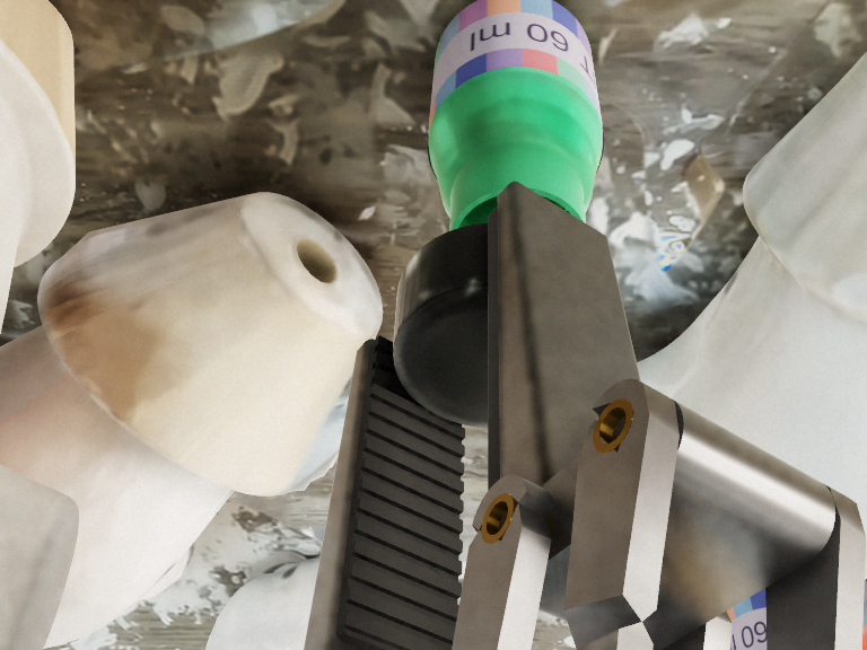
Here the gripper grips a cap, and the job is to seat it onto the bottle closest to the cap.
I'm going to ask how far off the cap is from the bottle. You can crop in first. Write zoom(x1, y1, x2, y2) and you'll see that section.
zoom(330, 80, 680, 430)
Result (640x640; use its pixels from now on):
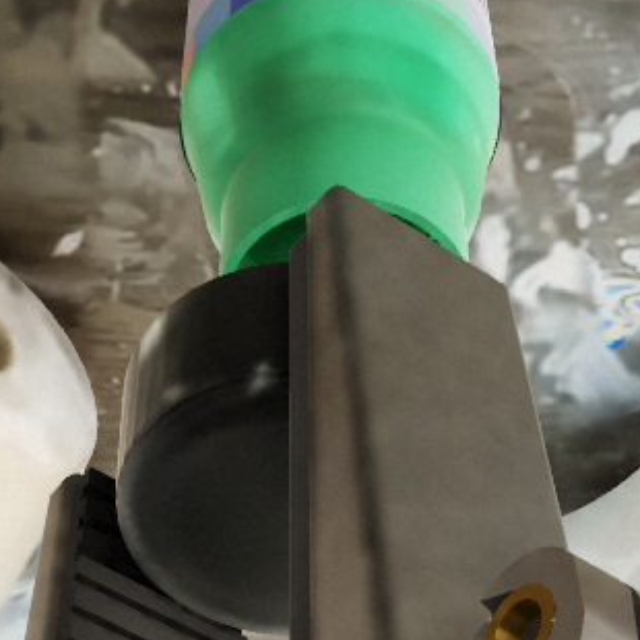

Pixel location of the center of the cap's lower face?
[297, 401]

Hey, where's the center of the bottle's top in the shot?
[344, 303]

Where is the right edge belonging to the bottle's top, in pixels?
[474, 301]

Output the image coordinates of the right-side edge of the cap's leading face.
[473, 397]

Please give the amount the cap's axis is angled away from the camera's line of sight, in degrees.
40

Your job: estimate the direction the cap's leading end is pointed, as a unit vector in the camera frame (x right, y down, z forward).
[0.04, -0.66, 0.75]

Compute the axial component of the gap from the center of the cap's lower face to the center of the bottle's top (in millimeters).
19.4

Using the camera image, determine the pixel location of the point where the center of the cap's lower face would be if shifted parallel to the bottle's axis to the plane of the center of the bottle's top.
[298, 288]

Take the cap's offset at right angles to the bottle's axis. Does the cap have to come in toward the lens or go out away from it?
out

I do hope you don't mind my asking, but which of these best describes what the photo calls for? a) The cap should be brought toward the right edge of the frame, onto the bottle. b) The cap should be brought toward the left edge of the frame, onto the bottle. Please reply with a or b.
a

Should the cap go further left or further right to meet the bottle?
right
